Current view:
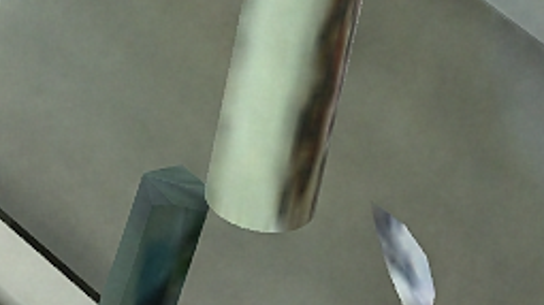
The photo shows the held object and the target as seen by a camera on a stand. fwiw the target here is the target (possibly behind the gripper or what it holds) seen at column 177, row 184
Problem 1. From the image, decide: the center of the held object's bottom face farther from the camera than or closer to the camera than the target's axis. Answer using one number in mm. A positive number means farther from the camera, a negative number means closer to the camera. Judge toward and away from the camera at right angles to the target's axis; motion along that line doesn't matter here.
-2.2

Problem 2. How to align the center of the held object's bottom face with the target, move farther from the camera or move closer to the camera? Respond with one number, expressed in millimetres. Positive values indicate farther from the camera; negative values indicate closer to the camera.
+2.2

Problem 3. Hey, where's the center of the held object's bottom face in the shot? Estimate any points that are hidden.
(260, 200)

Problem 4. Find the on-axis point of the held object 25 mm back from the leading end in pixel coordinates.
(301, 5)

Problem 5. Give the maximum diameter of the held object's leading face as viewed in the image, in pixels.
113 px

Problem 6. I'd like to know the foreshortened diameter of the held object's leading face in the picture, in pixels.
60 px

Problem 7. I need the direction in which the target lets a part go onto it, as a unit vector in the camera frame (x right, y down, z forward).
[-0.25, 0.81, 0.53]

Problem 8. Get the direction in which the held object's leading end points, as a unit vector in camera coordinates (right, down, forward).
[-0.18, 0.84, 0.51]

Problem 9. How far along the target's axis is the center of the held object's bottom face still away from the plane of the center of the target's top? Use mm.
2.5 mm

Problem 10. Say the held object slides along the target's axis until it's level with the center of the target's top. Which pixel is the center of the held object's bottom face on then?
(254, 219)

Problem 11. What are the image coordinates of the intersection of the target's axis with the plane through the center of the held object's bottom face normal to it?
(182, 166)
